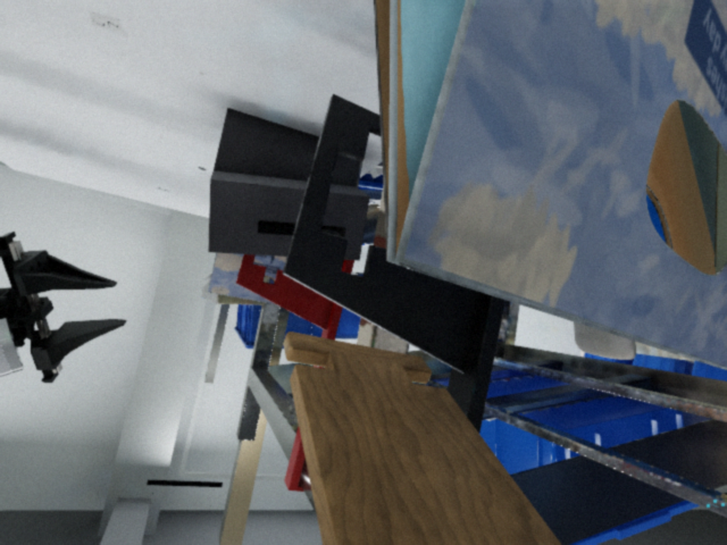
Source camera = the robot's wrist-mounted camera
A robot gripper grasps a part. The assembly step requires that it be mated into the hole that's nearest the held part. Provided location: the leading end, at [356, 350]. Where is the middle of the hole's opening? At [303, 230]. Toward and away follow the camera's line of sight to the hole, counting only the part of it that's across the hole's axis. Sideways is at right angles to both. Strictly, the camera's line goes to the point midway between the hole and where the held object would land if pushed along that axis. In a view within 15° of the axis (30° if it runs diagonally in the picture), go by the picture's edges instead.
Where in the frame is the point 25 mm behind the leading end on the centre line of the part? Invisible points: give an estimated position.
[372, 382]
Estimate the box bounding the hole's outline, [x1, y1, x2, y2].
[257, 220, 346, 239]
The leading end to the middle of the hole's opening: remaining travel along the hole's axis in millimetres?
Hard to tell at this size: probably 166 to 202 mm. A closer look would settle it.
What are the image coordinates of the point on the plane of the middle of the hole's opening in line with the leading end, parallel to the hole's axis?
[303, 241]
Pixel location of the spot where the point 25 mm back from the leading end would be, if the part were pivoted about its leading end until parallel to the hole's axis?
[372, 383]
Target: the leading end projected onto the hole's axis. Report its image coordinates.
[357, 331]
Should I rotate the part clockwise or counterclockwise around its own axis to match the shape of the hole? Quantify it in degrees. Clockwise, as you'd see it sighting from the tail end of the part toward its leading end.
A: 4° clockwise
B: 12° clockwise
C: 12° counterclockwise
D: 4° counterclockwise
C
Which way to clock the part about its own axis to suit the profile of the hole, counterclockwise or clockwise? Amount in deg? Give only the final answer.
12° counterclockwise
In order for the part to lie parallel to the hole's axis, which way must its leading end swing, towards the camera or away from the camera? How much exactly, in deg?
0°
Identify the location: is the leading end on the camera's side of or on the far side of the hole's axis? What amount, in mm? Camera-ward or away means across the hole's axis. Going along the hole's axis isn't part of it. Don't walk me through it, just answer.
9.1 mm to the far side
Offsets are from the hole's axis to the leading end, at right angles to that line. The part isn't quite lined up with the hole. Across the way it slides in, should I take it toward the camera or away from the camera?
toward
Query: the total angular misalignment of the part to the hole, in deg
0
